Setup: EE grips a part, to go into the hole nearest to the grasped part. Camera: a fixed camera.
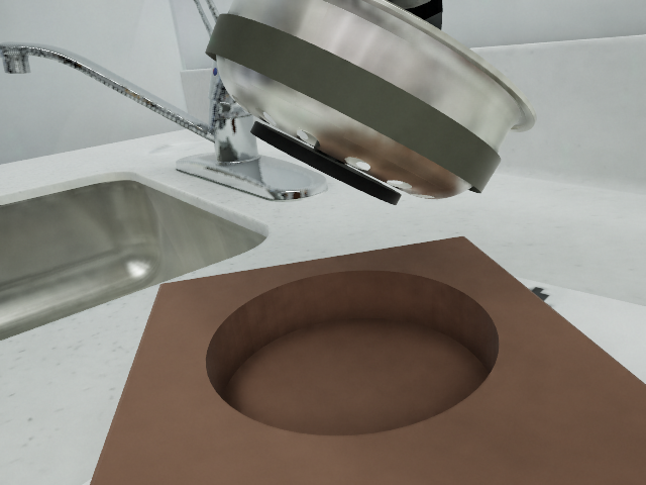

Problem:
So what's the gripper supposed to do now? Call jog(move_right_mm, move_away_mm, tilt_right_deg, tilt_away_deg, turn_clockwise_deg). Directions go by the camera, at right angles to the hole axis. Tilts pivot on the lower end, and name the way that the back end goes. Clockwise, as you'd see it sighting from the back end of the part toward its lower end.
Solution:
jog(2.1, -9.4, -32, -10, 0)
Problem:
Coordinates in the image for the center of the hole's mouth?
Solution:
(348, 331)
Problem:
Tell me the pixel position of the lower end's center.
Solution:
(324, 168)
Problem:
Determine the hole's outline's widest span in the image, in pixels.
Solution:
293 px
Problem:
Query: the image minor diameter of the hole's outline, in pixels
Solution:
163 px
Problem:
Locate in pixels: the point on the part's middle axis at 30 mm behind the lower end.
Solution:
(377, 59)
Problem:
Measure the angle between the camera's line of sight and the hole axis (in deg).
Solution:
58°
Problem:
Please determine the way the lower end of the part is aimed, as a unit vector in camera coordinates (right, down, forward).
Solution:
[-0.44, 0.88, 0.18]
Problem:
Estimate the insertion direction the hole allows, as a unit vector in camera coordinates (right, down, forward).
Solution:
[0.10, 0.92, 0.37]
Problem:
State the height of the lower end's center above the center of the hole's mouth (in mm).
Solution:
43.8 mm
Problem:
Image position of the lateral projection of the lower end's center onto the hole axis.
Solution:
(333, 176)
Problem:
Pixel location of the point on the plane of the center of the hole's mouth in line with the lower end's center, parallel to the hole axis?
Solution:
(339, 315)
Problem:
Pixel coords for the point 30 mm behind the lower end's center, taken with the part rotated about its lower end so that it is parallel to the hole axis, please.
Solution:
(311, 44)
